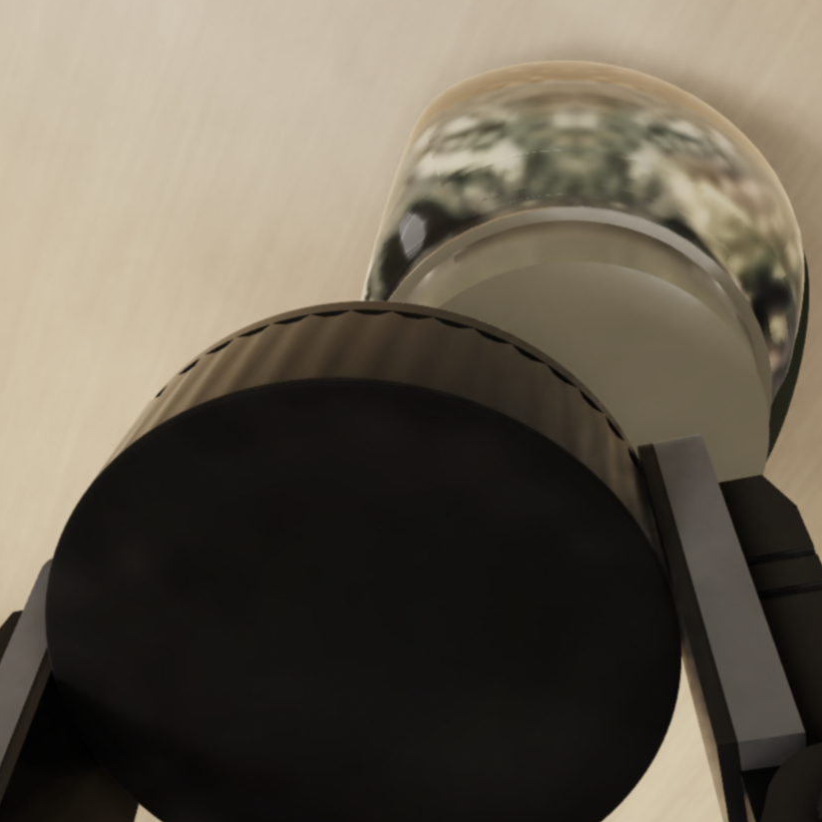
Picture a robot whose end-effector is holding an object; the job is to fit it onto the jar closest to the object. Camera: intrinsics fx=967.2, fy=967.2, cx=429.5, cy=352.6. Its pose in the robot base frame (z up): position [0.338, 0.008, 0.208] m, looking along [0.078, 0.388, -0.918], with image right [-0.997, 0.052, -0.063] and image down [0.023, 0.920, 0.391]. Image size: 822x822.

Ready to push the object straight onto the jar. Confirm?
Not yet. Move the object 23.1 mm right. Then push it straight on.
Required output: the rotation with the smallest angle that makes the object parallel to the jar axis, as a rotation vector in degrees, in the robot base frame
[0, 0, 0]
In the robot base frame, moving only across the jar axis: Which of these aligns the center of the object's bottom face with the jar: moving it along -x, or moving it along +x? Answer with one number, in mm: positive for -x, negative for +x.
23.1
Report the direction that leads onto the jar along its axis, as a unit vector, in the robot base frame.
[0.00, 0.00, -1.00]
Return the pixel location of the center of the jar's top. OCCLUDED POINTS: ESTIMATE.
[566, 450]
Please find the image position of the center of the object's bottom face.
[382, 555]
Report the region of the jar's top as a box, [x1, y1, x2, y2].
[370, 260, 768, 611]
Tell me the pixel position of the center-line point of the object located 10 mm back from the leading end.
[371, 609]
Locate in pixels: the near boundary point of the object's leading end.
[376, 299]
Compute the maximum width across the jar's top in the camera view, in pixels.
398
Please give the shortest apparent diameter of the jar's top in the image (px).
346
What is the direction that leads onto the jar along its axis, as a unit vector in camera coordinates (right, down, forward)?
[0.06, -0.39, 0.92]
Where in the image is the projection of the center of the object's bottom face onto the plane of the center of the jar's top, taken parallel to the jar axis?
[401, 449]
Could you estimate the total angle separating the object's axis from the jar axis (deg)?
0
